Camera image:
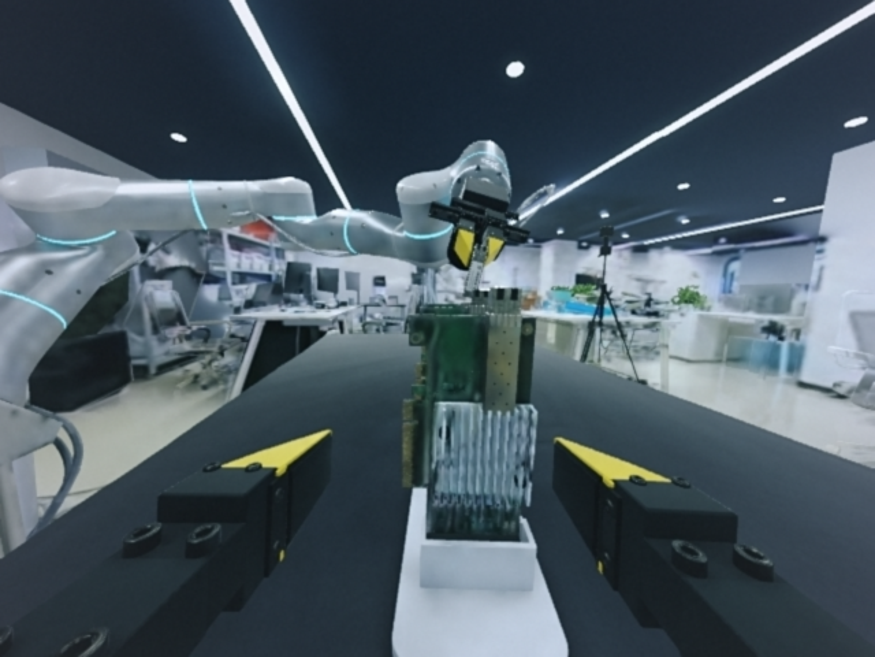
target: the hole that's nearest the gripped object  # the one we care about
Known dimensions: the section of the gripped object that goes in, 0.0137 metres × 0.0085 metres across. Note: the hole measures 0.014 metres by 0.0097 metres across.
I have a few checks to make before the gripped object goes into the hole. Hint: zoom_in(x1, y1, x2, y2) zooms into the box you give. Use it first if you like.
zoom_in(390, 220, 530, 360)
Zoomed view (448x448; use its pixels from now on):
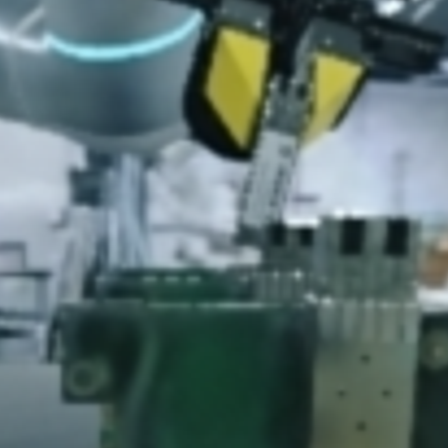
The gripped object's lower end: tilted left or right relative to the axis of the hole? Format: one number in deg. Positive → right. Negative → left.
-12
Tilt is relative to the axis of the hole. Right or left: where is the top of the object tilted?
right
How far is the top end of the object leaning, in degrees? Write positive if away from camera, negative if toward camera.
+16°
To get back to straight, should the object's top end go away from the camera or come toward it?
Toward
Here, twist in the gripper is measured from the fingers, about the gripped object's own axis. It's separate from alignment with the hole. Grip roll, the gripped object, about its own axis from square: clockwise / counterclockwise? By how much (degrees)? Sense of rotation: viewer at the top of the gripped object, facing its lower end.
Can't tell exactly from this view: probably between 38 degrees clockwise and 10 degrees counterclockwise. I'd look again from closer, or from another side.
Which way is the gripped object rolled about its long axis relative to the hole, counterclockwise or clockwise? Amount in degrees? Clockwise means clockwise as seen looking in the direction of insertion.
Unclear from this view: probably between 6 degrees clockwise and 42 degrees counterclockwise. I'd look again from closer, or from another side.
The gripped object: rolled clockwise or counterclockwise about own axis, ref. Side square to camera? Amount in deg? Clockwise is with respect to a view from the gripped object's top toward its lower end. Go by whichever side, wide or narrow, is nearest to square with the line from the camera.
Unclear from this view: probably between 27 degrees clockwise and 21 degrees counterclockwise. I'd look again from closer, or from another side.
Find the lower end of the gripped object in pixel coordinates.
[251, 249]
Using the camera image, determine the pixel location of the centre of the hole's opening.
[252, 263]
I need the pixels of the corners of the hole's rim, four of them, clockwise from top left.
[229, 262], [272, 263], [276, 264], [232, 263]
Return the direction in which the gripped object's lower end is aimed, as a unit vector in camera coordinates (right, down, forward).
[-0.25, 0.96, -0.12]
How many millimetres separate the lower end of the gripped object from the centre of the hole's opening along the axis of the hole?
4 mm
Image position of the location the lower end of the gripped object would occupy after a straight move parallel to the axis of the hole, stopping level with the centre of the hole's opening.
[250, 263]
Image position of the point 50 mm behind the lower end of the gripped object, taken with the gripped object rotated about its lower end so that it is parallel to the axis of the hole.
[257, 89]
